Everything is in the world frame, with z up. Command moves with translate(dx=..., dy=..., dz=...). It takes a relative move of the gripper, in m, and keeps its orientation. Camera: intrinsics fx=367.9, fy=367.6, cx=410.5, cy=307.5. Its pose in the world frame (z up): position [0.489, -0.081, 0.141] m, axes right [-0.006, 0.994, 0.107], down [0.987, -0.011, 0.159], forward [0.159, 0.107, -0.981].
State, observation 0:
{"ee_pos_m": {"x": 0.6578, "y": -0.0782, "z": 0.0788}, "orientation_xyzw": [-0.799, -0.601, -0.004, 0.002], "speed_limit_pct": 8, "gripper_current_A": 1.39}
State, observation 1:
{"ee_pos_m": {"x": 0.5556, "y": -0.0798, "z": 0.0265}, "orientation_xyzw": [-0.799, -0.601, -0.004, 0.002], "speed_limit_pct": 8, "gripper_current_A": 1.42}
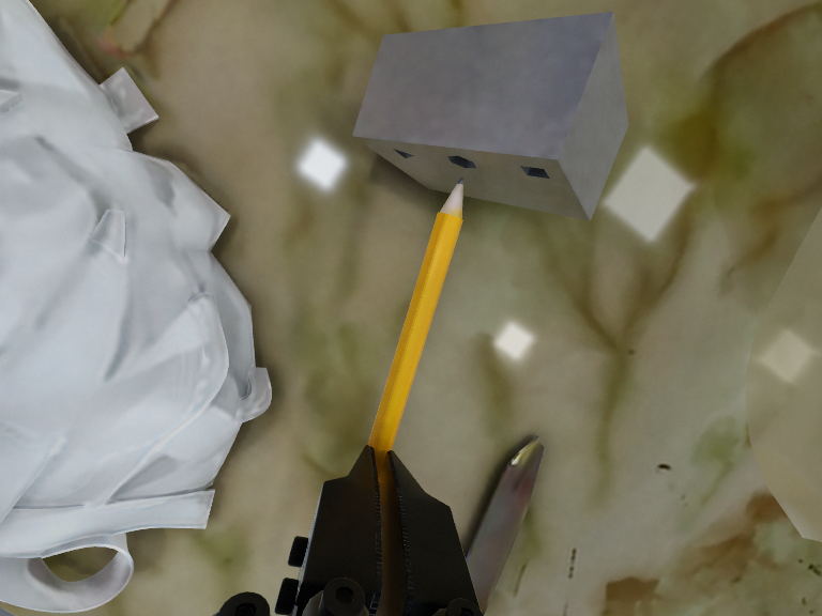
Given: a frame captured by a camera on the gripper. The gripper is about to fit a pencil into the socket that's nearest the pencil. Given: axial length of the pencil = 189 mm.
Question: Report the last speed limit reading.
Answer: 8%
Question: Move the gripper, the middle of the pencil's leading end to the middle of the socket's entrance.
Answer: translate(dx=-0.0045, dy=0.0000, dz=-0.0011)
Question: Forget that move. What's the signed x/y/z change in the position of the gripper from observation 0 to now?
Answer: {"x": -0.1022, "y": -0.0016, "z": -0.0523}
